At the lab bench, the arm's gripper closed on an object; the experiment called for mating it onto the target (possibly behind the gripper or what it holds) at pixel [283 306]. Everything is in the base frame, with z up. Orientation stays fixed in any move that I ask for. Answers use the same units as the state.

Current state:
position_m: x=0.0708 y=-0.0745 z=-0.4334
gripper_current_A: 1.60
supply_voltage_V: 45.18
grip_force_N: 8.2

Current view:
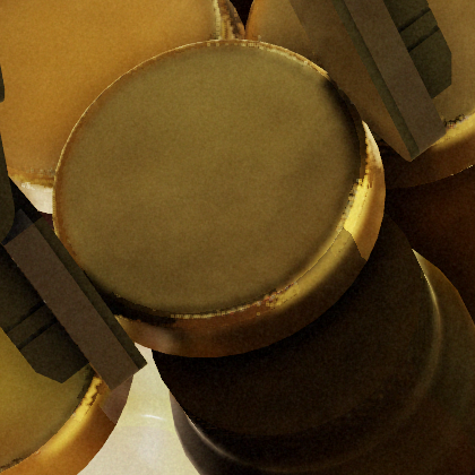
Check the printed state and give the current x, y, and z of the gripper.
x=0.0708 y=-0.0745 z=-0.4334
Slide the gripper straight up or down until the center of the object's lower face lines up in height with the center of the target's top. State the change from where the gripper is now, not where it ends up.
x=0.0000 y=0.0000 z=-0.0055
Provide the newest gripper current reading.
1.60 A
